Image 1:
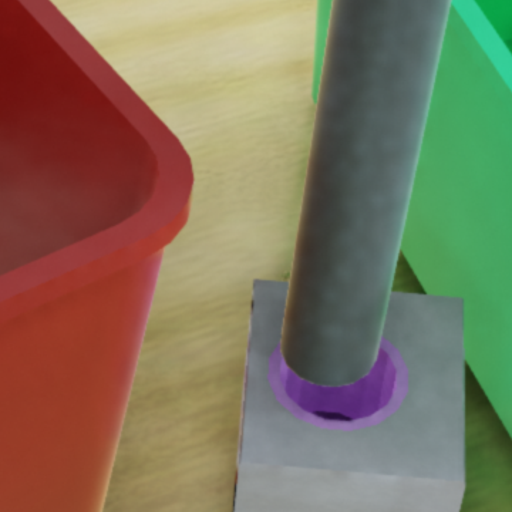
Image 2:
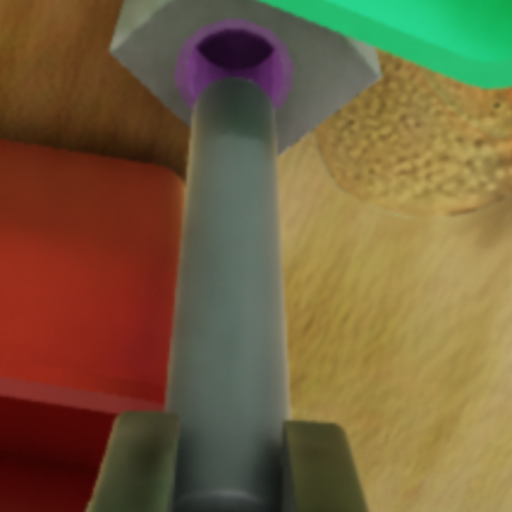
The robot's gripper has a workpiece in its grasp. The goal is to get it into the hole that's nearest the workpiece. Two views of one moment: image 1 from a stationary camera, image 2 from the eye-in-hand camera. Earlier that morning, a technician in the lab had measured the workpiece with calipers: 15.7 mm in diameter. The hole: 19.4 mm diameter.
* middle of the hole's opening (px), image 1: (338, 374)
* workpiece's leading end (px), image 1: (327, 354)
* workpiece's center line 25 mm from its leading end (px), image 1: (346, 248)
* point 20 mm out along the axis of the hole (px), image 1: (350, 294)
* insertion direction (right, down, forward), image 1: [-0.08, 0.64, 0.76]
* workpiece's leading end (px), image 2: (233, 110)
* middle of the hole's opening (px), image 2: (234, 74)
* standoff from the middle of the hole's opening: 8.2 mm
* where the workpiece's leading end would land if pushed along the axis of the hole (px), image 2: (234, 91)
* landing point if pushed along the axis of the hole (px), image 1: (322, 386)
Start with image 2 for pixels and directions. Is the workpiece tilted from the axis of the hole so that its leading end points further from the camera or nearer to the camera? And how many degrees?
further, 1 deg
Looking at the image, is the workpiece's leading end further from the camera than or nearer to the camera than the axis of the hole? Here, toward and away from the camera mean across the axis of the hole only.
further
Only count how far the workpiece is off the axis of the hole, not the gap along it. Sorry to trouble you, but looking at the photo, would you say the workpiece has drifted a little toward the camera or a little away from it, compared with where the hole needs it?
away
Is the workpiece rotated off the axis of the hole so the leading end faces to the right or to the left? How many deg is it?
0 deg
